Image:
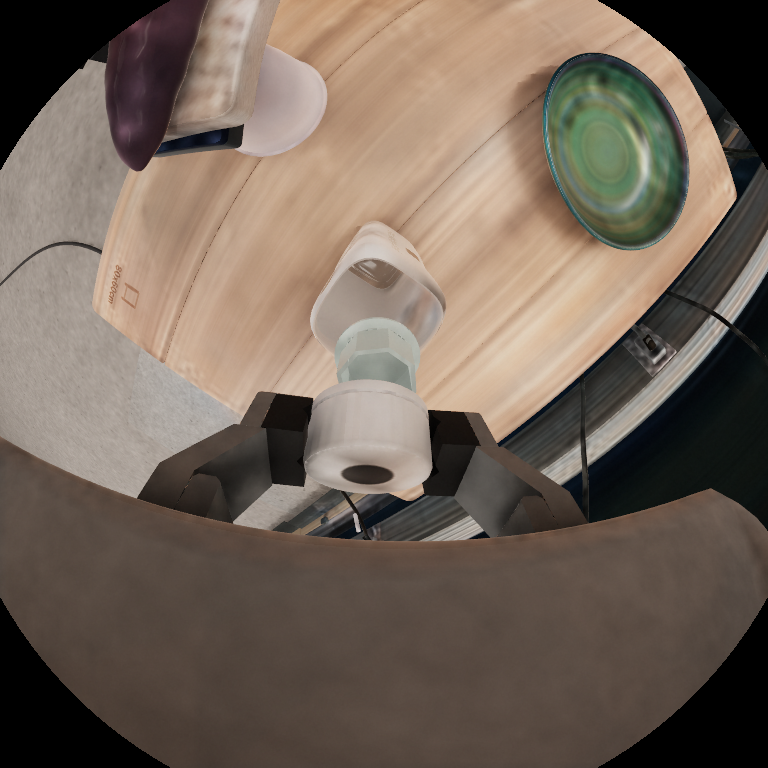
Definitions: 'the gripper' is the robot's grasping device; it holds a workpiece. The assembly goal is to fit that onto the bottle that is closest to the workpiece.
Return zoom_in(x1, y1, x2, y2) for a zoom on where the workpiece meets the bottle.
zoom_in(260, 300, 480, 520)
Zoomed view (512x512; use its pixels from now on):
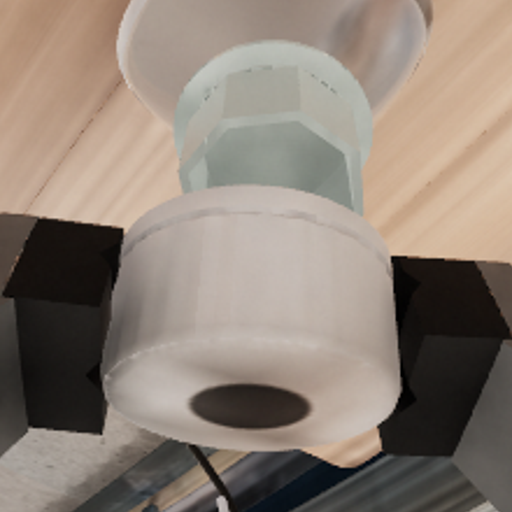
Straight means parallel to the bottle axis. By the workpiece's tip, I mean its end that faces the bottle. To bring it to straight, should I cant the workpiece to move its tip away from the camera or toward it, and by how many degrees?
Tip away from the camera, 16°
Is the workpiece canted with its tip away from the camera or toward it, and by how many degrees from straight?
Tip toward the camera, 16°
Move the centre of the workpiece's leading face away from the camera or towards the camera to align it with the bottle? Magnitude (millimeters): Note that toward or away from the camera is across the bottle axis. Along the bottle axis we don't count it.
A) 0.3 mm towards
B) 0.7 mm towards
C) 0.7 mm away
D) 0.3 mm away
C
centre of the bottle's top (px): (272, 194)
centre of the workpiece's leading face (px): (254, 269)
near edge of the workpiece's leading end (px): (254, 181)
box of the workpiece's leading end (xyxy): [120, 181, 389, 332]
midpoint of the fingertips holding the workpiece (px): (251, 282)
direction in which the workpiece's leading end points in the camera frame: [0.01, -0.78, 0.63]
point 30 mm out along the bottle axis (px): (272, 360)
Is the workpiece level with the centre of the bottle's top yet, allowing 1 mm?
no
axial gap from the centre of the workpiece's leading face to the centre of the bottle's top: 16.3 mm
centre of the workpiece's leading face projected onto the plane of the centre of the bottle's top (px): (257, 190)
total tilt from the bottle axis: 16 degrees
